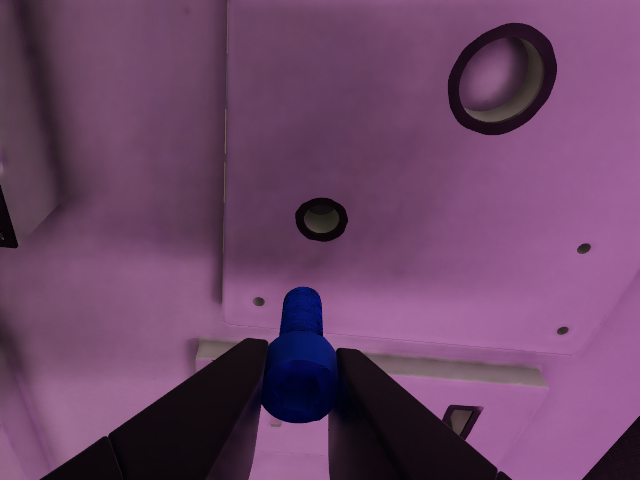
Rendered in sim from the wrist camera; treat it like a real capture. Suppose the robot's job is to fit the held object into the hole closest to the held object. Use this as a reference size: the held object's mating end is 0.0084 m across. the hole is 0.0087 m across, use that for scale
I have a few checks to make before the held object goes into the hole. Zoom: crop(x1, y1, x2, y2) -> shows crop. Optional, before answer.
crop(150, 110, 510, 470)
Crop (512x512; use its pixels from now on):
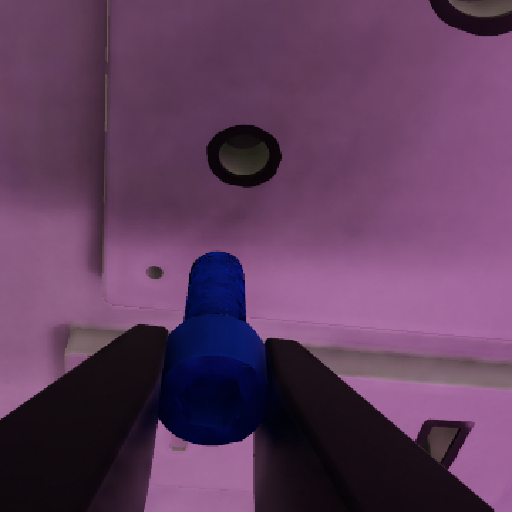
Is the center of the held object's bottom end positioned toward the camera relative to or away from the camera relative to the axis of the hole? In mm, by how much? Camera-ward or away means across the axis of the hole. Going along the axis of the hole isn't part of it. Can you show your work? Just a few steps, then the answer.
Leading end at (216, 274), hole at (244, 156)
Gap along the axis ≈ 21.1 mm
Pushed straight in, it lands at (219, 195)
Its miss has a component of 38.5 px away from the camera
Scale that way ≈ 4.72 px/mm
Offset = 38.5 / 4.72 = 8.2 mm
Answer: away, 8.2 mm
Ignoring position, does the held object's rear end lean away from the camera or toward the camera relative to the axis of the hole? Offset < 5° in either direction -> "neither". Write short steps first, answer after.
Leading end at (216, 274)
20 mm back along its center line: (217, 357)
If it were straight, that would be at (213, 382)
The difference has a component of 22.4 px toward the camera
At about 5.31 px/mm, that's 22.4 / 5.31 = 4.2 mm
Its rear end leans asin(4.2 / 20) = 12° that way, so its leading end points away from the camera
Answer: toward
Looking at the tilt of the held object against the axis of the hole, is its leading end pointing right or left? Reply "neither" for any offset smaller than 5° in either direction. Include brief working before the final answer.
Leading end at (216, 274)
20 mm back along its center line: (217, 357)
If it were straight, that would be at (213, 382)
The difference has a component of 4.1 px right
At about 8.04 px/mm, that's 4.1 / 8.04 = 0.5 mm
Its rear end leans asin(0.5 / 20) = 1° that way, so its leading end points left
Answer: neither
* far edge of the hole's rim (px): (243, 178)
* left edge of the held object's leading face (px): (189, 275)
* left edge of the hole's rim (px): (218, 156)
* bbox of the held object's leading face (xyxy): [189, 250, 244, 298]
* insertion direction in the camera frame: [-0.01, -0.56, 0.83]
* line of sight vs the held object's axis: 30°
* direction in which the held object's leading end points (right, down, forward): [-0.04, -0.37, 0.93]
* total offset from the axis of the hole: 9.2 mm
